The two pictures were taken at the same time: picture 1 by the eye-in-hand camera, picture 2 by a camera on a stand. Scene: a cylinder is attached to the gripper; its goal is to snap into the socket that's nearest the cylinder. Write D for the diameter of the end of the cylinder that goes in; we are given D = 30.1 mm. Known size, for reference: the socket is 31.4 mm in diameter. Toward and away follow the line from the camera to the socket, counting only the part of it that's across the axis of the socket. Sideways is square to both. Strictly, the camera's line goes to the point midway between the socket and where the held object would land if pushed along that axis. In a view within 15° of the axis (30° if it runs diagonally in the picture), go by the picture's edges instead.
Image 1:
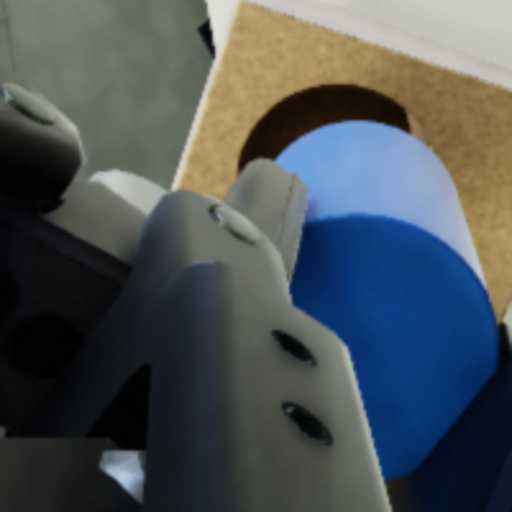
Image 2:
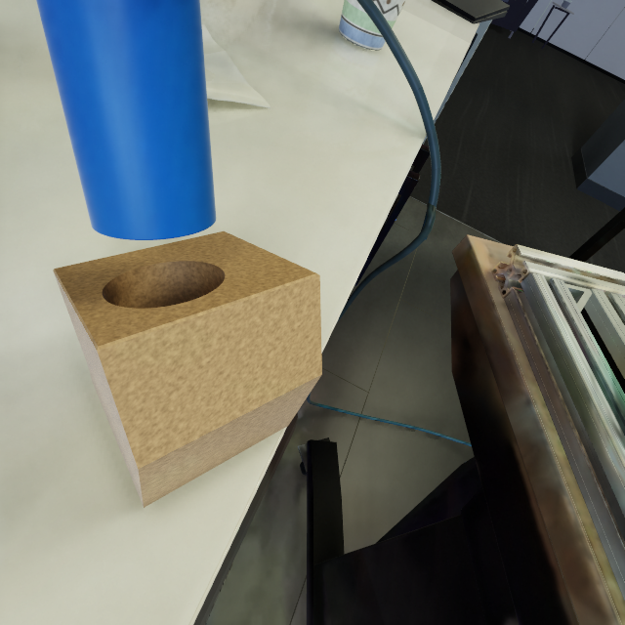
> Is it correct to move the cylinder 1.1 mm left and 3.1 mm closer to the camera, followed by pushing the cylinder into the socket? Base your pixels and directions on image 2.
Not yet. Tilt the cylinder's tail end 3° left and 4° farther from the camera, pivoting on its leading end. Then make that move, and guide it straight in.
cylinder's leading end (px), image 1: x=356, y=220
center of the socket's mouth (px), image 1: x=335, y=181
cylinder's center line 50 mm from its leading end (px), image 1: x=359, y=328
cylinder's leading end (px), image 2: x=156, y=220
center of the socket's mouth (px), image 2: x=165, y=281
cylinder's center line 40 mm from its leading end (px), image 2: x=126, y=30
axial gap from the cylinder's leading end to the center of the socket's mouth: 15.6 mm
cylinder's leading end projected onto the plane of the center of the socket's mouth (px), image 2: x=168, y=276
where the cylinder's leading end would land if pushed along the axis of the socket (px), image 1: x=348, y=197

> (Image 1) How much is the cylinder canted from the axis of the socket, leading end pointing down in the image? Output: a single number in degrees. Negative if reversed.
-1
